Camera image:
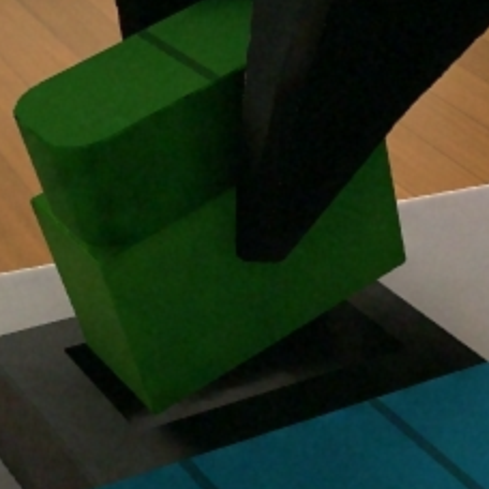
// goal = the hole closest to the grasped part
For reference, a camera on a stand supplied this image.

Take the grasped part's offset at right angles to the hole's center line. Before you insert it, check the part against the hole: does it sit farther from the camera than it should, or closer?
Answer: Closer

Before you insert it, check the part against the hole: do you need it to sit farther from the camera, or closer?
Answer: Farther

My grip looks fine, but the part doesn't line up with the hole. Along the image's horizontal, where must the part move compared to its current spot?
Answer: To the left of it.

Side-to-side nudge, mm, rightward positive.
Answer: -1 mm

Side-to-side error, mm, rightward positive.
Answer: 1 mm

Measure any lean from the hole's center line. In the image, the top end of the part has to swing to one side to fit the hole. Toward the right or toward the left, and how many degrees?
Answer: Toward the right, 15.0°

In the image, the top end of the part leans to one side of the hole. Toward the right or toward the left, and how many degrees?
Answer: Toward the left, 15.0°

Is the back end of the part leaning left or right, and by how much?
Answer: Left, 15.0°

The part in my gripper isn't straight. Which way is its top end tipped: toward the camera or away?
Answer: Toward the camera.
